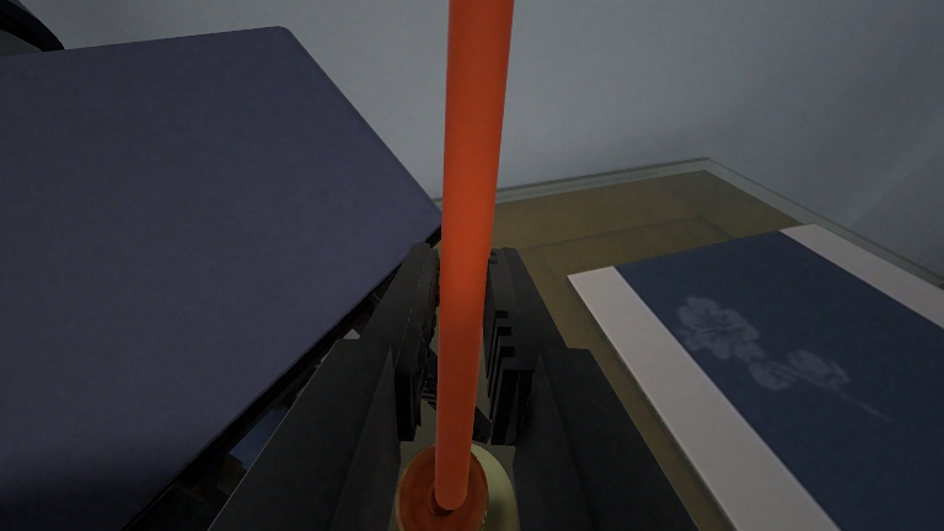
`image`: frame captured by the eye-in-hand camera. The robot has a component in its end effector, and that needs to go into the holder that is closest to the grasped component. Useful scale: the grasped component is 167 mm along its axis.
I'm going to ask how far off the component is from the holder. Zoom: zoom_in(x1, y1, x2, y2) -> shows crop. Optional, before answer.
zoom_in(370, 351, 550, 531)
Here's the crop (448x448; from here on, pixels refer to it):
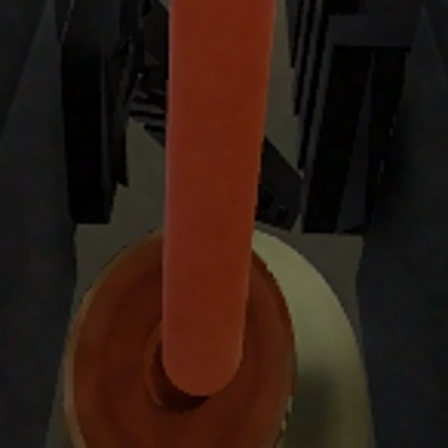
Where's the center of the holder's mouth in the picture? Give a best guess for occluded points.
[179, 355]
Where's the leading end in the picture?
[201, 351]
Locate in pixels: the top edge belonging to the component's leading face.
[203, 308]
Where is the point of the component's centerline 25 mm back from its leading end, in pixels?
[208, 241]
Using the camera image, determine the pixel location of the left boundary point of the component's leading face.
[161, 349]
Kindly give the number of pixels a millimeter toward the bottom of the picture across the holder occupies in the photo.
8.5
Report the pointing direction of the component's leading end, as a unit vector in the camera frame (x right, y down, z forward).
[-0.07, 0.91, 0.41]
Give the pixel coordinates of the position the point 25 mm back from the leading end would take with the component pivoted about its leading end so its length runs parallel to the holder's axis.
[182, 321]
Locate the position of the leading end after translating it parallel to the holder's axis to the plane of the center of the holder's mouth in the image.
[204, 356]
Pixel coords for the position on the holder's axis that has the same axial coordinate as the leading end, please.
[175, 350]
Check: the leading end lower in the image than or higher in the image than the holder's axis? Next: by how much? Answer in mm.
0.2 mm lower
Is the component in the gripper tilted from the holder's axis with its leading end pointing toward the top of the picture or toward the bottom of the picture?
Down
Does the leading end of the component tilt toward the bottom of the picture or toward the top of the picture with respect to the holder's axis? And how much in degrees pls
20.2 degrees down
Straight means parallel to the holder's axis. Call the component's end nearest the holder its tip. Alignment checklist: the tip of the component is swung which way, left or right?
left
